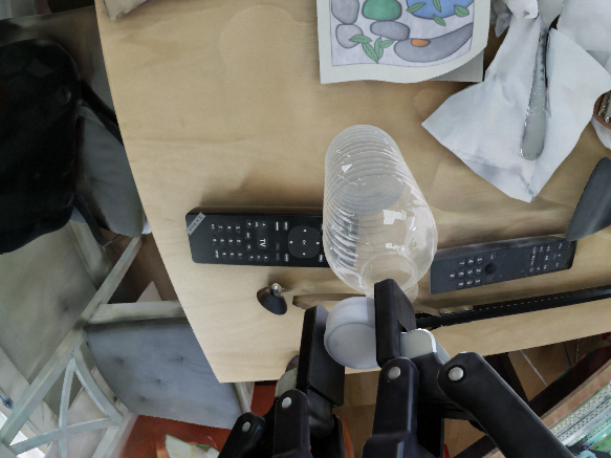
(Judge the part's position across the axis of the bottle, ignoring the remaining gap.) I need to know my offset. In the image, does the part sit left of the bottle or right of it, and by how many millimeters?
Left of it, 14 mm
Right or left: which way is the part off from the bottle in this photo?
It's off to the left.
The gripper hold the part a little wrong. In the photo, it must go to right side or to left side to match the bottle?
Right side
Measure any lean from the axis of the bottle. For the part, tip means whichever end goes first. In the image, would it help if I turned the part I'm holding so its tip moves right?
No
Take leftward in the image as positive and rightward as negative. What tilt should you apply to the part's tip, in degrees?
10.7°
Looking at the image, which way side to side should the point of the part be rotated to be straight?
Left
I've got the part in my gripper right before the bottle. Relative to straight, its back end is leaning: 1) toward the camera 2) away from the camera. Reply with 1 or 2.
1
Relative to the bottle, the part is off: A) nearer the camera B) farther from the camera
A
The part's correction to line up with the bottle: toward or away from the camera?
Away
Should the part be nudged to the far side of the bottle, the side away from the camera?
Yes
